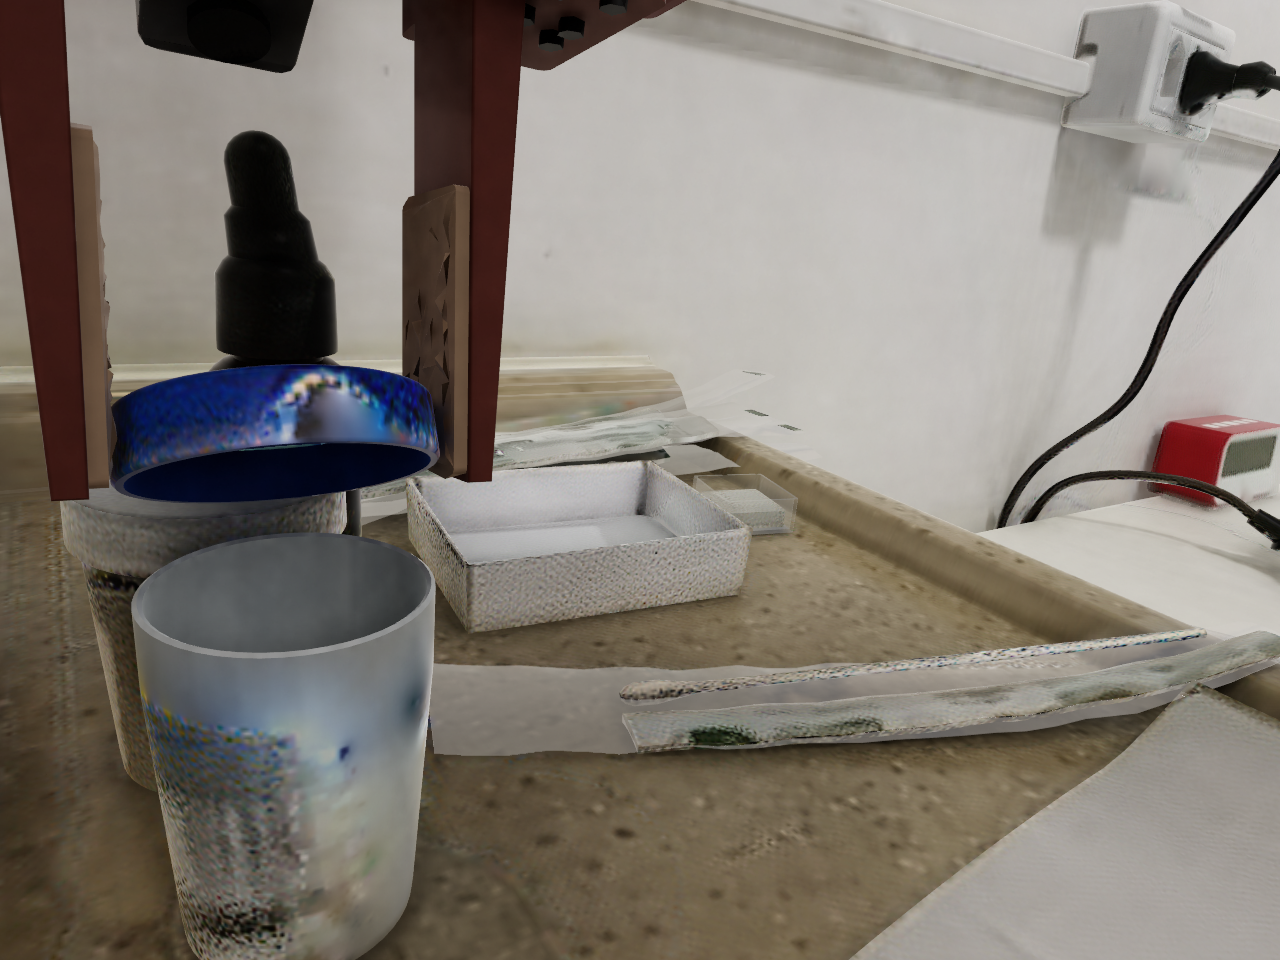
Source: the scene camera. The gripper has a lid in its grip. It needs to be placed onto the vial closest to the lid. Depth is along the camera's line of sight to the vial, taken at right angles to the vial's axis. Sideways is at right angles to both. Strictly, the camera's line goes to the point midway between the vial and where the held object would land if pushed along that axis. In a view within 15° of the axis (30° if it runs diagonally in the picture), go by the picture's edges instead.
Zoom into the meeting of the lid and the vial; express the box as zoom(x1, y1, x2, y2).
zoom(60, 250, 570, 760)
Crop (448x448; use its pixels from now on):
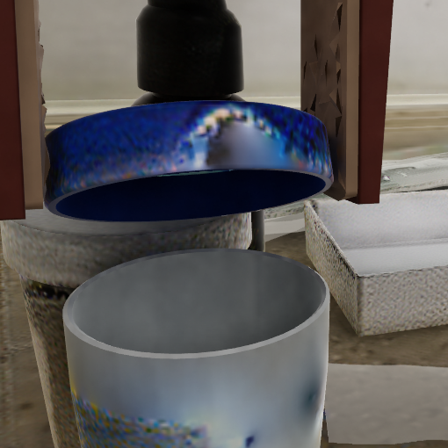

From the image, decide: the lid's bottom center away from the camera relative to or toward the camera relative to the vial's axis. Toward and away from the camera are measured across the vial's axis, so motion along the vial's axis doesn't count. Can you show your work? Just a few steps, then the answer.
Bottom at [199, 198], vial at [203, 293]
Gap along the axis ≈ 12.4 mm
Pushed straight on, it lands at [202, 273]
Its miss has a component of 20.6 px away from the camera
Scale that way ≈ 2.73 px/mm
Offset = 20.6 / 2.73 = 7.5 mm
Answer: away

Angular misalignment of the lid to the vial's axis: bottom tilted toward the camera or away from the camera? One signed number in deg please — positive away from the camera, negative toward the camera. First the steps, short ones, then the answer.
If it were straight, the lid would be seen about 71° from end-on
It's seen about 101° from end-on
Its top leans 101 - 71 = 30° away from the camera, so its bottom points toward the camera
Answer: -30

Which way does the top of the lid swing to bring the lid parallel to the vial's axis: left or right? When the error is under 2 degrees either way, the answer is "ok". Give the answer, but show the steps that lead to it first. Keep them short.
Bottom at [199, 198]
10 mm back along its center line: [192, 134]
If it were straight, that would be at [197, 134]
The difference has a component of 4.7 px left
At about 7.19 px/mm, that's 4.7 / 7.19 = 0.7 mm
Its top leans asin(0.7 / 10) = 4° that way, so its bottom points right
Answer: right

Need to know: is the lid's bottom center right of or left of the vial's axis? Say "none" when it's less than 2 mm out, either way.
none

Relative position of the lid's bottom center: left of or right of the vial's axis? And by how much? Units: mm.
left, 0.2 mm
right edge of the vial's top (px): [329, 284]
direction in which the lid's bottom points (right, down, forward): [0.16, 0.98, -0.13]
